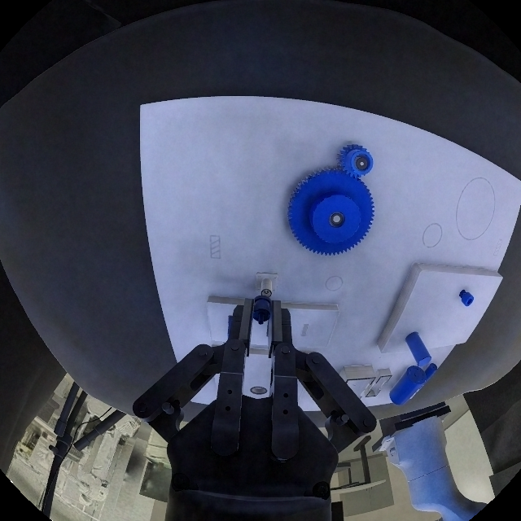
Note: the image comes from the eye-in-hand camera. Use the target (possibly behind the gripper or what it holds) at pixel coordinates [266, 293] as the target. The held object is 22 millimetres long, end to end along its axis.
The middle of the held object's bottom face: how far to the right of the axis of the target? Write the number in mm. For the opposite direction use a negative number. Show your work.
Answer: Leading end at [262, 301], target at [266, 293]
Gap along the axis ≈ 2.0 mm
Pushed straight on, it lands at [262, 300]
Its miss has a component of 3.6 px left
Scale that way ≈ 1.29 px/mm
Offset = 3.6 / 1.29 = 2.8 mm
So: -2.8

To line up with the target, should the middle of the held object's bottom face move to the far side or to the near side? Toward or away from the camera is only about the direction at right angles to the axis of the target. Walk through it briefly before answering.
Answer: Leading end at [262, 301], target at [266, 293]
Gap along the axis ≈ 2.0 mm
Pushed straight on, it lands at [262, 300]
Its miss has a component of 6.8 px to the far side
Scale that way ≈ 1.02 px/mm
Offset = 6.8 / 1.02 = 6.7 mm
So: Near side

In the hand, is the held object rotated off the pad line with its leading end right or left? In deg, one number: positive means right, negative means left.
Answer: 1

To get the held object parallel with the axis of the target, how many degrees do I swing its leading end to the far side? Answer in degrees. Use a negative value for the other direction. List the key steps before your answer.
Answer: If it were straight, the held object would be seen about 39° from end-on
It's seen about 42° from end-on
Its tail end leans 42 - 39 = 3° to the far side, so its leading end points to the near side
So: 3

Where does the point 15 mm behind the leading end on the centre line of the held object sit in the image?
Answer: [261, 315]

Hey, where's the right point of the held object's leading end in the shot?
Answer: [271, 302]

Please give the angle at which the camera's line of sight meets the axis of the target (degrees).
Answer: 36

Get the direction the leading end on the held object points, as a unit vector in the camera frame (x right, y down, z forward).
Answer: [0.05, -0.52, 0.85]
